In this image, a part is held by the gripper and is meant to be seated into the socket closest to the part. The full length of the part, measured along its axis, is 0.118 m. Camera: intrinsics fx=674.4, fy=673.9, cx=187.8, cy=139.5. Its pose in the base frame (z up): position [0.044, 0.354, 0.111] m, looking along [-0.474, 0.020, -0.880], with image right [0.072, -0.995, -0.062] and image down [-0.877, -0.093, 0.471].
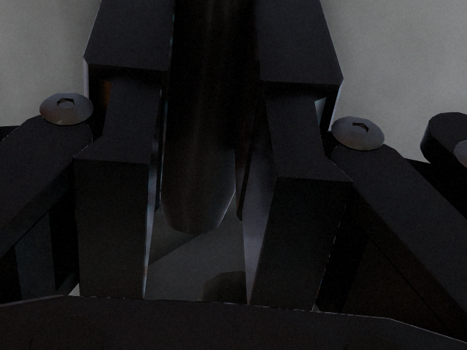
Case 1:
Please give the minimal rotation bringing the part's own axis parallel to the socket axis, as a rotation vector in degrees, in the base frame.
[0, -11, 0]
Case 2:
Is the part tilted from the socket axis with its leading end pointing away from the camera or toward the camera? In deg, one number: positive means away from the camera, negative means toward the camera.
-11.0
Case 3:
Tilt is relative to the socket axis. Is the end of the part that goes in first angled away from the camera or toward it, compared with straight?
toward
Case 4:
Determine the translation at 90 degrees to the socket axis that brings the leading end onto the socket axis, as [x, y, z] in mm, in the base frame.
[0.1, -8.3, -0.3]
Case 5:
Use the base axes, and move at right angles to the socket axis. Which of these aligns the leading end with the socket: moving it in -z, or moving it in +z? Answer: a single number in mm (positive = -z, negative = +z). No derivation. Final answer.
0.3
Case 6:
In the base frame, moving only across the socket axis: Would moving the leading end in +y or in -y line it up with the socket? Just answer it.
-y
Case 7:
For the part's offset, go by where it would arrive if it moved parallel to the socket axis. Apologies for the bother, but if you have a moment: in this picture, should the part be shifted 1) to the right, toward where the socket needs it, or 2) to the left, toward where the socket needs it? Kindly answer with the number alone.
1
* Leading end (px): (191, 221)
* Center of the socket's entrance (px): (239, 305)
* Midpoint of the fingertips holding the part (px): (208, 35)
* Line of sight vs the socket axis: 35.5°
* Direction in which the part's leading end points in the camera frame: [-0.08, 0.86, 0.51]
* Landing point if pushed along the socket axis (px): (184, 301)
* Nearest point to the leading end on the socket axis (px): (254, 226)
